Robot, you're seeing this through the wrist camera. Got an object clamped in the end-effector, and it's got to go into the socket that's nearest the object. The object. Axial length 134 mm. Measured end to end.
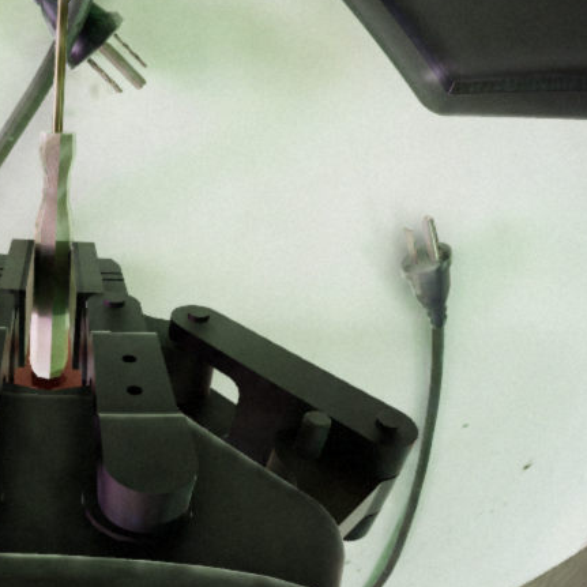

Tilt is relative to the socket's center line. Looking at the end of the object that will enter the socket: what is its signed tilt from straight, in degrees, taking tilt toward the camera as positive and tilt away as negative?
-2°
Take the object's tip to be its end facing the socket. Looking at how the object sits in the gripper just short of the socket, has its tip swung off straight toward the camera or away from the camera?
Its tip has swung 2° away from the camera.
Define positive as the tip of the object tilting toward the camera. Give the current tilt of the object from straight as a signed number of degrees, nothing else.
-2
